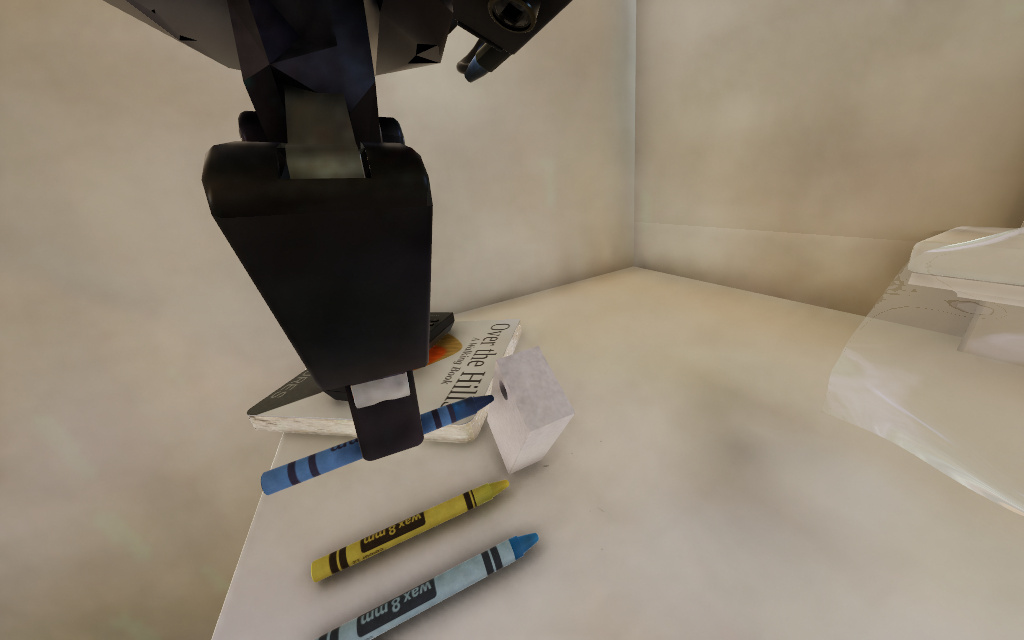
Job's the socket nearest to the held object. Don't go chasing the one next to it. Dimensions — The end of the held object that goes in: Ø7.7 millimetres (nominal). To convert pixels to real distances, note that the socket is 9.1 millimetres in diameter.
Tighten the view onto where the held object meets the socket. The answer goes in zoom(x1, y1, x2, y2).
zoom(420, 340, 520, 440)
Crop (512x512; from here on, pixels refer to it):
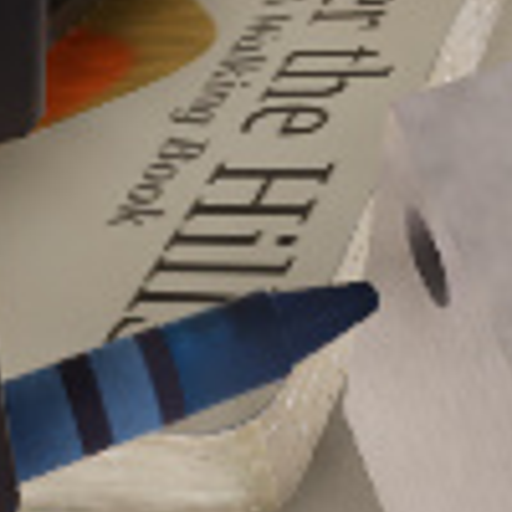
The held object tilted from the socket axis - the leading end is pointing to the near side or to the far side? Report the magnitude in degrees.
1° to the far side
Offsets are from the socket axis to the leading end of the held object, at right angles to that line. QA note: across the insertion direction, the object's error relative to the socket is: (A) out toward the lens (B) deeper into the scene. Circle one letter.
B
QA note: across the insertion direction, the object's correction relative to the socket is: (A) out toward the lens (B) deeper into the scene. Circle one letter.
A
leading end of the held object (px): (377, 293)
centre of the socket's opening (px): (426, 256)
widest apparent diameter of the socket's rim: 111 px
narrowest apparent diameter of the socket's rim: 26 px
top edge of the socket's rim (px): (408, 204)
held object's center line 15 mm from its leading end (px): (210, 357)
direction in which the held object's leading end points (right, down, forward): [0.90, -0.27, 0.34]
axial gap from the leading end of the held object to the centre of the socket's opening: 3.7 mm
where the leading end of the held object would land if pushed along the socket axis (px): (417, 278)
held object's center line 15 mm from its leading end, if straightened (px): (209, 355)
